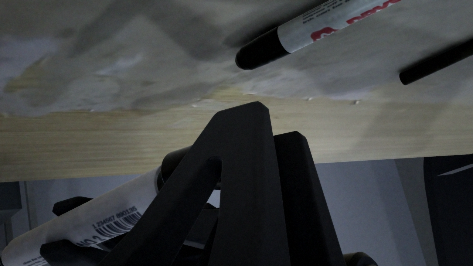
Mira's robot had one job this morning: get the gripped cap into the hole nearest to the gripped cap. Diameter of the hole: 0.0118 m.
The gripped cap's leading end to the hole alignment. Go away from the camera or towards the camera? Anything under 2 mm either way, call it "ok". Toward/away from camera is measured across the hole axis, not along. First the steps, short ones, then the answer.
Leading end at [176, 173], hole at [175, 186]
Gap along the axis ≈ 6.5 mm
Pushed straight in, it lands at [162, 180]
Its miss has a component of 9.2 px towards the camera
Scale that way ≈ 2.77 px/mm
Offset = 9.2 / 2.77 = 3.3 mm
Answer: Away
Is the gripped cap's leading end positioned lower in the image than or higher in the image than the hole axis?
Higher
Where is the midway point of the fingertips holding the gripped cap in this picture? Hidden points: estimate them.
[261, 122]
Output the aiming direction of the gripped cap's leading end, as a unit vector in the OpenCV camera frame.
[-0.73, 0.23, 0.64]
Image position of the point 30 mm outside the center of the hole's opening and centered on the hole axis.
[250, 152]
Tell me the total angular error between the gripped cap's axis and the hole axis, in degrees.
6°
